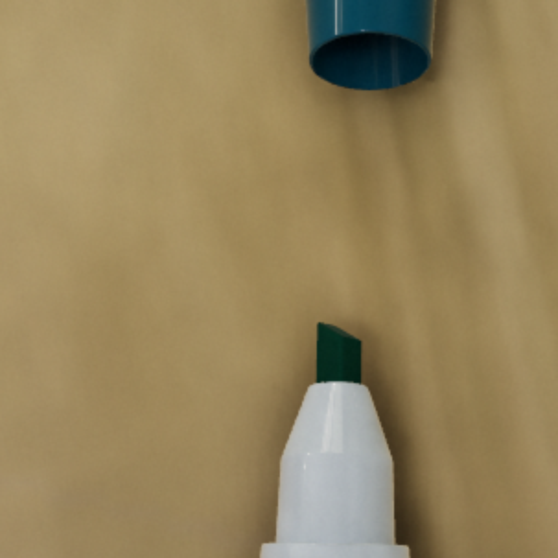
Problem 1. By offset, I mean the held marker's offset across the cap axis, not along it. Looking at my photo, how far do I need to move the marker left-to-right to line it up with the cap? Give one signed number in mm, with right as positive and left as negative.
+4 mm
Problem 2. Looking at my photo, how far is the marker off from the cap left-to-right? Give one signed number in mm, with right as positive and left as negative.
-4 mm
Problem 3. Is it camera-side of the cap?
No.
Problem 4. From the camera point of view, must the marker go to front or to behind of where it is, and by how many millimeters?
To front, 3 mm
